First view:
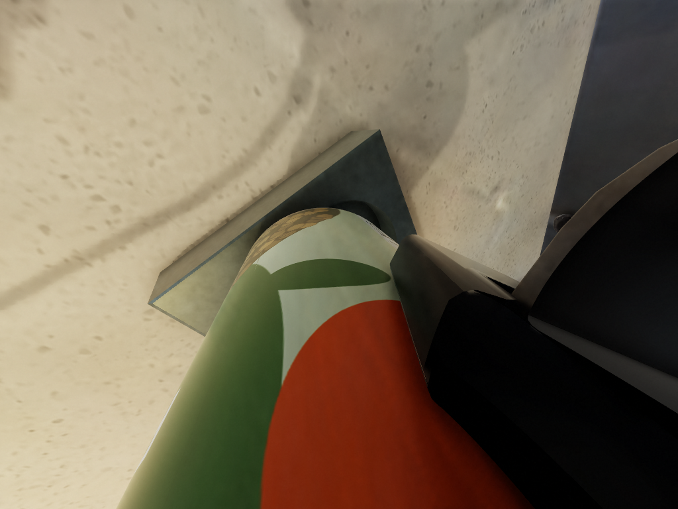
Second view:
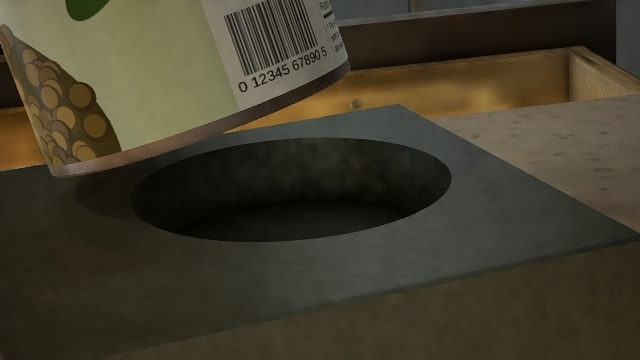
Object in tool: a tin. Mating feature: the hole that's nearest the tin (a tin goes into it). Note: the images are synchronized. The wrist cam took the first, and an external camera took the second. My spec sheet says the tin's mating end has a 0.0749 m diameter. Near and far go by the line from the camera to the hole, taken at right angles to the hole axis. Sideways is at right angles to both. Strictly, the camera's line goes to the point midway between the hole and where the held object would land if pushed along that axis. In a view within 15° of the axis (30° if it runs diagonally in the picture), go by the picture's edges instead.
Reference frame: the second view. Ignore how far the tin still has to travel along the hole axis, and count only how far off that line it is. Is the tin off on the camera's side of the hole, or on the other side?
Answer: the other side
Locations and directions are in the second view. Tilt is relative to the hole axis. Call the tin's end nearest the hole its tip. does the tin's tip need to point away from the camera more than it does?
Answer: yes
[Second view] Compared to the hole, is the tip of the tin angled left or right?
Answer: Right.
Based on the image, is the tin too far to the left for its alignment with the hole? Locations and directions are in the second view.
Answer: Yes
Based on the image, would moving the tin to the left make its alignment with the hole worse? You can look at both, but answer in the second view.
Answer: Yes
